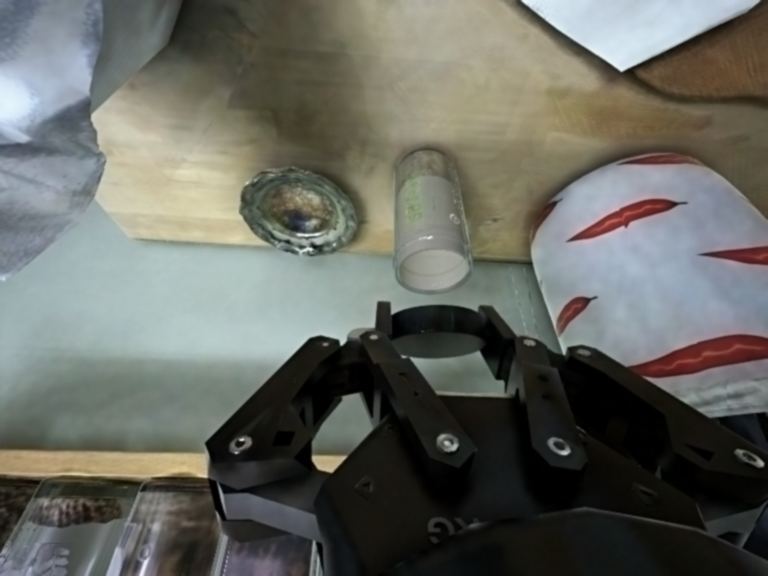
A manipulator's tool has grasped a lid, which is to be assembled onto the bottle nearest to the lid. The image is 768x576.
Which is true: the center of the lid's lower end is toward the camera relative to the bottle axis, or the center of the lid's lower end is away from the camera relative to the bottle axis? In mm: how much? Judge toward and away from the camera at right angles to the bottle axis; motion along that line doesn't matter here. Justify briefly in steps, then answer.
Leading end at (433, 323), bottle at (433, 273)
Gap along the axis ≈ 34.0 mm
Pushed straight on, it lands at (429, 272)
Its miss has a component of 1.2 px toward the camera
Scale that way ≈ 1.03 px/mm
Offset = 1.2 / 1.03 = 1.2 mm
=> Toward, 1.2 mm

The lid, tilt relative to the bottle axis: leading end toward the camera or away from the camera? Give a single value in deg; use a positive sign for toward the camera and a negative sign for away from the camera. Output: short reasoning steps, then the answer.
If it were straight, the lid would be seen about 62° from end-on
It's seen about 70° from end-on
Its rear end leans 70 - 62 = 8° away from the camera, so its leading end points toward the camera
=> 8

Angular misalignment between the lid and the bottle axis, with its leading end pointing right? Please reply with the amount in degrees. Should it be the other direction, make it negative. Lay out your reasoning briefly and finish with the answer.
Leading end at (433, 323)
10 mm back along its center line: (434, 341)
If it were straight, that would be at (435, 340)
The difference has a component of 0.5 px left
At about 1.98 px/mm, that's 0.5 / 1.98 = 0.3 mm
Its rear end leans asin(0.3 / 10) = 2° that way, so its leading end points right
=> 2
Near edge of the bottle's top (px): (431, 247)
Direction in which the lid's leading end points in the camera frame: [0.02, -0.90, 0.44]
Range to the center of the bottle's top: 18.6 cm
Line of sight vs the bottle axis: 53°
